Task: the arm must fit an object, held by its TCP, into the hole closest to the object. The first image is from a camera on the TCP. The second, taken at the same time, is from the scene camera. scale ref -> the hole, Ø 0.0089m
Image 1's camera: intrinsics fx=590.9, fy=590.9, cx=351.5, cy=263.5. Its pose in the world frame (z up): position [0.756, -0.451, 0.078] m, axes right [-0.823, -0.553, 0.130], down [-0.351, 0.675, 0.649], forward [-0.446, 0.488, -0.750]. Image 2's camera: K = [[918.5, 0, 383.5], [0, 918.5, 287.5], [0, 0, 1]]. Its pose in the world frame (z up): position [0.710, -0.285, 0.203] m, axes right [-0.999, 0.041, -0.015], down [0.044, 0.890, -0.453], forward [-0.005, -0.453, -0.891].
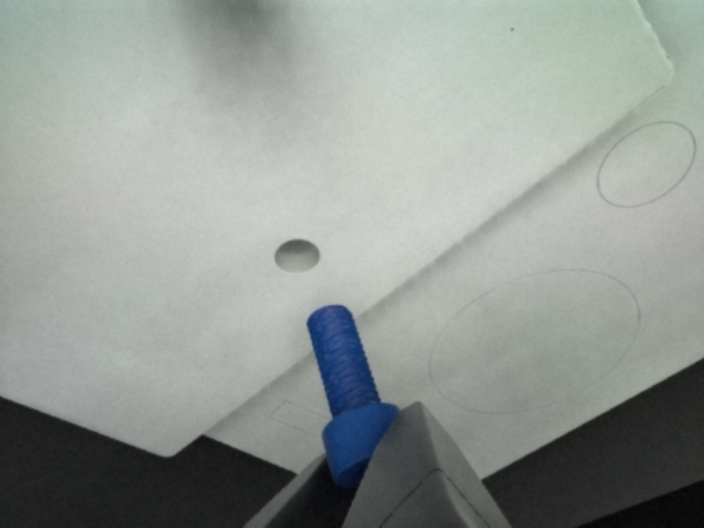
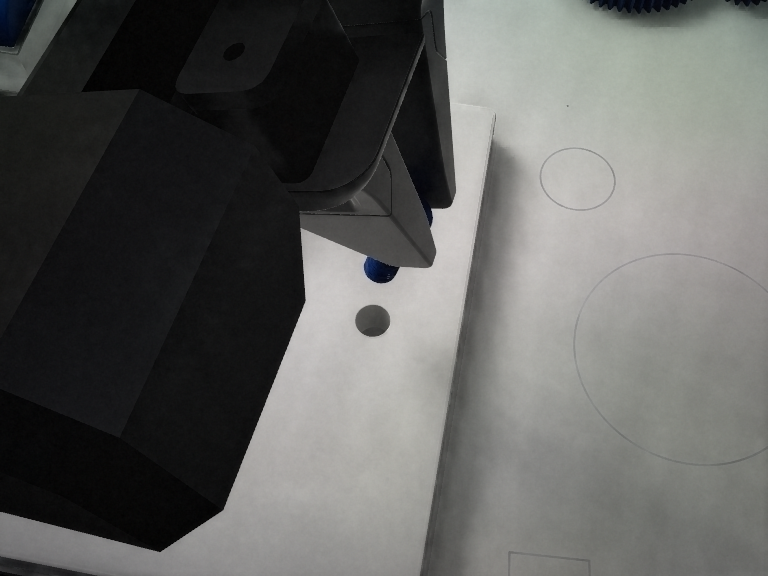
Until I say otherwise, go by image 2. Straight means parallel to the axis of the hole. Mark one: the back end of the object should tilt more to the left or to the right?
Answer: left

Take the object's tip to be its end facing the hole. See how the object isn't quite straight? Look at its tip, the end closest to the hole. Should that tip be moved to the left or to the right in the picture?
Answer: Right

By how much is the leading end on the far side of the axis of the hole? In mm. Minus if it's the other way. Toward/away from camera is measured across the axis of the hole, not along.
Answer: +4.5

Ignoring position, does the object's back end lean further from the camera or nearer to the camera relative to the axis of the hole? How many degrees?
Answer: Nearer, 3°
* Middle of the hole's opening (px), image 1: x=297, y=257
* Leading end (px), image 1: x=329, y=318
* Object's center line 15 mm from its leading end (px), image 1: x=352, y=392
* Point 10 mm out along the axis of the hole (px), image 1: x=300, y=291
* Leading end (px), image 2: x=380, y=268
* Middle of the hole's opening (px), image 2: x=372, y=320
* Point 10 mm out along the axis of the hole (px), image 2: x=371, y=303
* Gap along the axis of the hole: 20.1 mm
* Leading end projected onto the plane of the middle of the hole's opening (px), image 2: x=381, y=304
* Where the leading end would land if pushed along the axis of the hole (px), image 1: x=319, y=246

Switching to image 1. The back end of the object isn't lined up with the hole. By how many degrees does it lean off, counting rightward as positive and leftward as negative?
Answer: +8°

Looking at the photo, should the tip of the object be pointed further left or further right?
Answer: It should be pointed further right.
